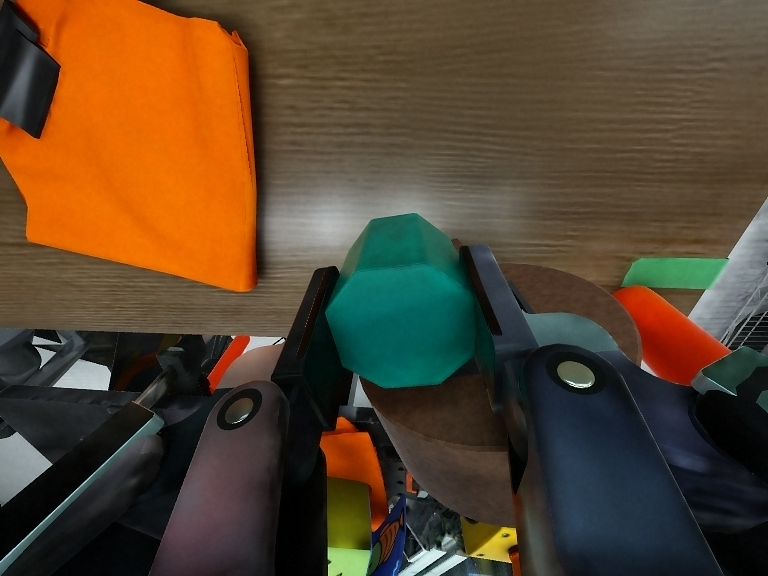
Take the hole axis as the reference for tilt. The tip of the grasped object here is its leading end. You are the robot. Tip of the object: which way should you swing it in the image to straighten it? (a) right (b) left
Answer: a
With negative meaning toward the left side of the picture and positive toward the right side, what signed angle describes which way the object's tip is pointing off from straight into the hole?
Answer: -10°
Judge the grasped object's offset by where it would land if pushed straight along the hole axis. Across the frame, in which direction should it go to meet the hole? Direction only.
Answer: right
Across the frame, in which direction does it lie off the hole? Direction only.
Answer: left
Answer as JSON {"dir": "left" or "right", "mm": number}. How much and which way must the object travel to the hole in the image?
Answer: {"dir": "right", "mm": 24}
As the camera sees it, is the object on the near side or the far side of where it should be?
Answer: the near side
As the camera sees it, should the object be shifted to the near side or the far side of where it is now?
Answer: the far side
